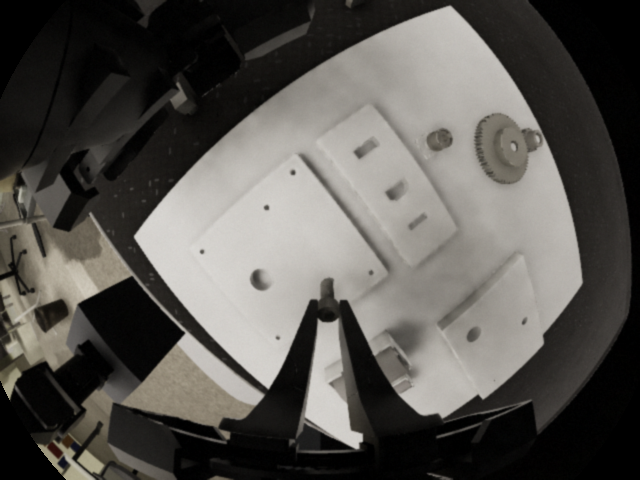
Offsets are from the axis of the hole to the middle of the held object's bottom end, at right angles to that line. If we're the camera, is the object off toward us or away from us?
toward us
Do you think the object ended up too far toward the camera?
Yes
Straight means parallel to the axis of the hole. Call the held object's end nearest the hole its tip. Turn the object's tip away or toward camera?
away
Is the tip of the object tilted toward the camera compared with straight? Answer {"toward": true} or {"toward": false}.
{"toward": true}
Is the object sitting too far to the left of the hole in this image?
Yes
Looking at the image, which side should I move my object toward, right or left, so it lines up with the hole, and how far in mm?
Right, 1 mm
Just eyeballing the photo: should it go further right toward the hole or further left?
It should go further right.
